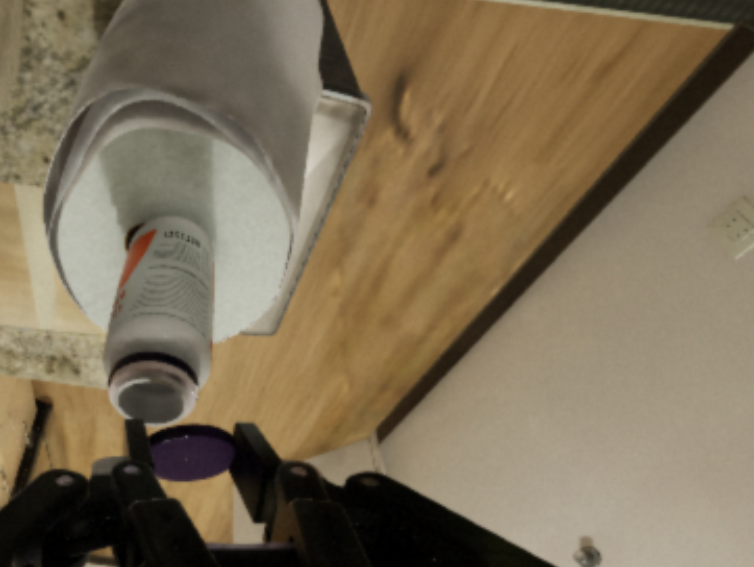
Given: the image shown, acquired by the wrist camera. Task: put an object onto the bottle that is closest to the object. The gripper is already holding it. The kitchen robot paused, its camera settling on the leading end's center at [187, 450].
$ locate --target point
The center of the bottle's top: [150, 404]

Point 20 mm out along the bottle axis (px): [145, 443]
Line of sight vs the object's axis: 61°

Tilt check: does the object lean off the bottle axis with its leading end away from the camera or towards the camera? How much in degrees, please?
Towards, 4°

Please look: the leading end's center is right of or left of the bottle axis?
Right

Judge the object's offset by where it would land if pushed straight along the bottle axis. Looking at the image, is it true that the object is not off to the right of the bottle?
No

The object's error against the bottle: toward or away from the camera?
Toward

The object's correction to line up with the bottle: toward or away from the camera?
Away

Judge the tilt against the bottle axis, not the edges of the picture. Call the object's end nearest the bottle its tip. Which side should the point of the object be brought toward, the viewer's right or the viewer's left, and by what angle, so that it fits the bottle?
The viewer's right, 8°
